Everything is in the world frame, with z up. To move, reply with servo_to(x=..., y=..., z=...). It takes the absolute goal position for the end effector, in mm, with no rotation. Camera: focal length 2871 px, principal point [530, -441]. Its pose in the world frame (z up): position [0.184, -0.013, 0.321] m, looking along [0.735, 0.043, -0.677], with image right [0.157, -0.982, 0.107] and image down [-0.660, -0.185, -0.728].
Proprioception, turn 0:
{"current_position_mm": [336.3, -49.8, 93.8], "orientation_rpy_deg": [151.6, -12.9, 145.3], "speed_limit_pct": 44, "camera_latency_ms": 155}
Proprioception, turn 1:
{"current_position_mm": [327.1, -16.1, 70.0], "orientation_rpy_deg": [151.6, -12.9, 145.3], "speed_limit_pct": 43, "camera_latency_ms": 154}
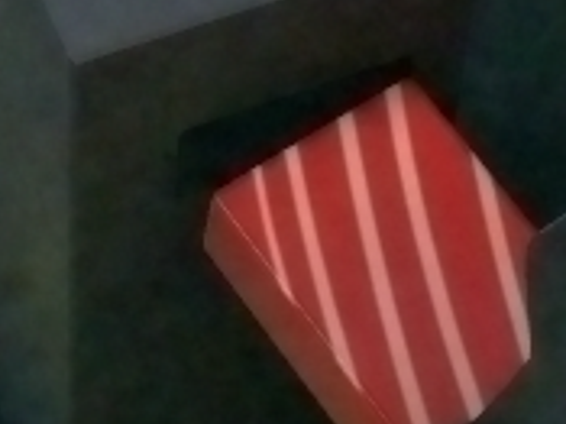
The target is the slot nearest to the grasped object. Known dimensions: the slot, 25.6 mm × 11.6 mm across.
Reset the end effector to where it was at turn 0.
servo_to(x=336.3, y=-49.8, z=93.8)
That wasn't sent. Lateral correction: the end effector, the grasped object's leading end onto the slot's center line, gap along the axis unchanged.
servo_to(x=327.4, y=-16.5, z=70.0)
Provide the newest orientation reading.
[151.6, -12.9, 145.3]
